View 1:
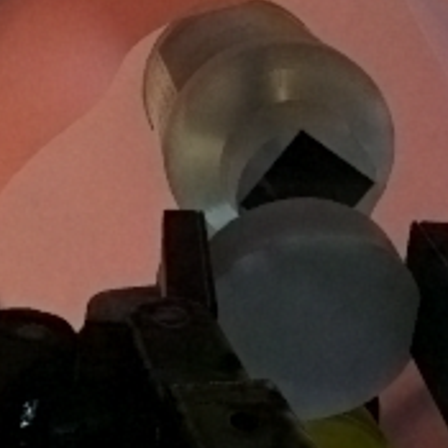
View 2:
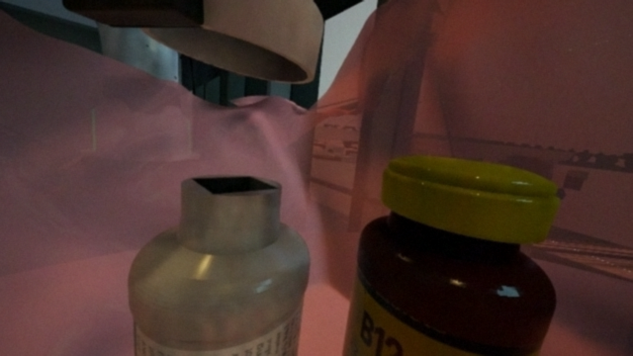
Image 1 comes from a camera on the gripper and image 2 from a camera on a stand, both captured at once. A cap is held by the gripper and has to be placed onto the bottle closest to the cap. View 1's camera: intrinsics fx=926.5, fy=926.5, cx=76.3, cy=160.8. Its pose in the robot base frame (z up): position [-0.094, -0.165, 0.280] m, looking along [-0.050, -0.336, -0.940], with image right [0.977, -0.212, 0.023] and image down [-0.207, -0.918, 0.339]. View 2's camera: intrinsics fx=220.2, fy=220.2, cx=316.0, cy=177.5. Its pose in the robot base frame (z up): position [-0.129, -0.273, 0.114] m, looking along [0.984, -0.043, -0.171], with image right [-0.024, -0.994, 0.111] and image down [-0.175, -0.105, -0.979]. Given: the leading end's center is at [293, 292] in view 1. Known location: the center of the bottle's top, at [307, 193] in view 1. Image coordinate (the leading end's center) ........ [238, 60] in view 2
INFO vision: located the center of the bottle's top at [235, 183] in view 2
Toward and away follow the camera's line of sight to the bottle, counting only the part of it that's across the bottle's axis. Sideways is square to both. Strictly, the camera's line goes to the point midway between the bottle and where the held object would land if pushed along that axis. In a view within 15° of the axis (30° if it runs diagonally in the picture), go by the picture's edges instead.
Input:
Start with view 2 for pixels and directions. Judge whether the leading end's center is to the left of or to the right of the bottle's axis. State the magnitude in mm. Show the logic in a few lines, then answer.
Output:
Leading end at [238, 60], bottle at [235, 183]
Gap along the axis ≈ 34.4 mm
Pushed straight on, it lands at [231, 192]
Its miss has a component of 3.0 px to the left
Scale that way ≈ 3.52 px/mm
Offset = 3.0 / 3.52 = 0.9 mm
So: left, 0.9 mm
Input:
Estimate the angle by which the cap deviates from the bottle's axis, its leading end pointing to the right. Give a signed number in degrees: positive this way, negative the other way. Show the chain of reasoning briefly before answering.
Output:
Leading end at [238, 60]
10 mm back along its center line: [243, 16]
If it were straight, that would be at [240, 16]
The difference has a component of 3.5 px to the right
At about 4.53 px/mm, that's 3.5 / 4.53 = 0.8 mm
Its rear end leans asin(0.8 / 10) = 5° that way, so its leading end points to the left
So: -5
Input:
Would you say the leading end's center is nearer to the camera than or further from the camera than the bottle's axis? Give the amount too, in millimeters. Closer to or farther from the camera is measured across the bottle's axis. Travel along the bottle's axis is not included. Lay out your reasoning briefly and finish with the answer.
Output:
View 2: leading end at [238, 60], bottle at [235, 183]
View 1: leading end at [293, 292], bottle at [307, 193]
Let g be the gap along the axis, d the offset away from view 2's camera, and s the offset to the right in view 2
s ≈ -0.9 mm
In view 2 it looks 30.8 mm out along the axis: 0.98 g + 0.22 d = 30.8
In view 1 it looks -12.0 mm across the axis (right is positive): 1.0 d - 0.1 s = -12.0
Solving: g = 34.1 mm, d = -12.1 mm
So: nearer, 12.1 mm
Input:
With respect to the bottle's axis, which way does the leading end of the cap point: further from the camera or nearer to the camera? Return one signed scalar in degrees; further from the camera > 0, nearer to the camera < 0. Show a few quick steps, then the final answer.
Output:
If it were straight, the cap would be seen about 105° from end-on
It's seen about 101° from end-on
Its rear end leans 105 - 101 = 4° nearer to the camera, so its leading end points further from the camera
So: 4
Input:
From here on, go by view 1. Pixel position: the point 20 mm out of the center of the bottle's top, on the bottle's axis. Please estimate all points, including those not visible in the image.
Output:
[333, 232]
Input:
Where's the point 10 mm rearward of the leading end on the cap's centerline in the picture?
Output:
[305, 324]
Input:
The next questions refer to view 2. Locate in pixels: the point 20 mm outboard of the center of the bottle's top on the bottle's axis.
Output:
[238, 121]
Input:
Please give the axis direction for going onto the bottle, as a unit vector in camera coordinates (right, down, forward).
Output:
[-0.11, 0.98, 0.17]
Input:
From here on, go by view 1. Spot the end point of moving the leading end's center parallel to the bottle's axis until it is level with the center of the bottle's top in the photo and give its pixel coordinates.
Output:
[255, 217]
